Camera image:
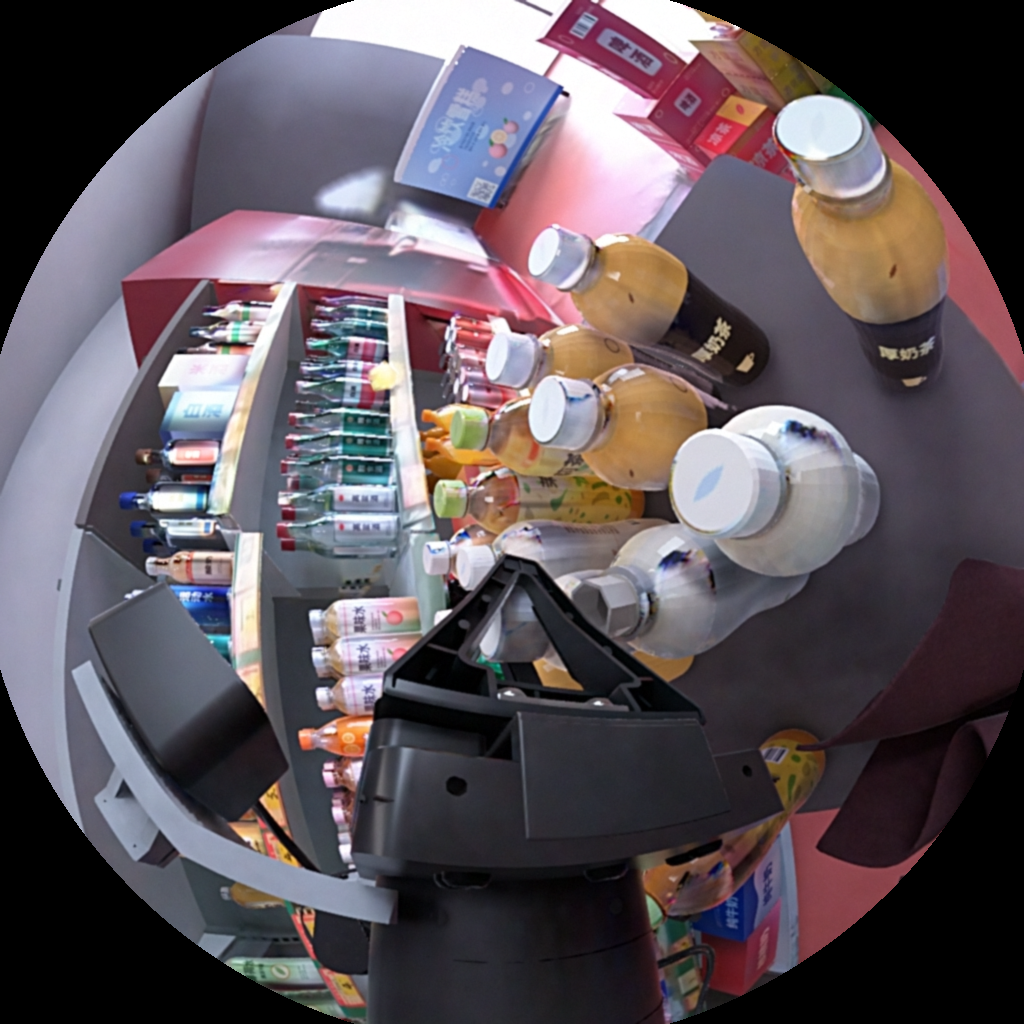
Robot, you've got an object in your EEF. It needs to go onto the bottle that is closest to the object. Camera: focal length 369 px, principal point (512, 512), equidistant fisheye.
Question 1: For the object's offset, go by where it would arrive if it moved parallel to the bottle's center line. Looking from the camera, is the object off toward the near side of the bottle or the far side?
Far side
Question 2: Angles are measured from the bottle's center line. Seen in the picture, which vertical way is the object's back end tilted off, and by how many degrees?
Up, 9°
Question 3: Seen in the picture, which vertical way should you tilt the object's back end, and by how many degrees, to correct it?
Down, 9°
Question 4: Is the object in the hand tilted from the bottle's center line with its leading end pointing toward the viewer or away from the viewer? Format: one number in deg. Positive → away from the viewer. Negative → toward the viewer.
-6
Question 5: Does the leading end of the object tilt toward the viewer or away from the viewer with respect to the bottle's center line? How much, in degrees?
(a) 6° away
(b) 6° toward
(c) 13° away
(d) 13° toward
b
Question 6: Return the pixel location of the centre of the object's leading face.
(534, 619)
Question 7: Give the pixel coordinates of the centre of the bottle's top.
(588, 610)
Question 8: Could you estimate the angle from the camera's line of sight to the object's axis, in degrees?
65°
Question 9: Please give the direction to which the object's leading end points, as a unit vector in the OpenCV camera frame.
[0.93, 0.12, 0.36]
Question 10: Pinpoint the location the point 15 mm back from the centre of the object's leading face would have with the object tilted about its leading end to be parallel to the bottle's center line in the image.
(498, 625)
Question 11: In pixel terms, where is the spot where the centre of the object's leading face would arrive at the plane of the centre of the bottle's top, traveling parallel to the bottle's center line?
(582, 611)
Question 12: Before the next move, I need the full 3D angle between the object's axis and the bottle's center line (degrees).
11°
